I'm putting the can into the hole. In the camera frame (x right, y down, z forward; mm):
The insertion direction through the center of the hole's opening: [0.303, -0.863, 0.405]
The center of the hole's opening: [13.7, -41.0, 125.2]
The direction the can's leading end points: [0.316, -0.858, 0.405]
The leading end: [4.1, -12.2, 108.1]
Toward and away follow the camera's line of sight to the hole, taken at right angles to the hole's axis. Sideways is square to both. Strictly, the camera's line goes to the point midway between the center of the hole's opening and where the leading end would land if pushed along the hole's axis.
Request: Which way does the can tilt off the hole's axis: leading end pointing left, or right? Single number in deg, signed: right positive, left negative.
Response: 1
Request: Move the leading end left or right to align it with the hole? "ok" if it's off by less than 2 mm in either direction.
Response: ok
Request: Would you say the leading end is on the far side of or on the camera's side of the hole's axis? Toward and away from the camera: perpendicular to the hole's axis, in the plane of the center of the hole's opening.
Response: camera's side
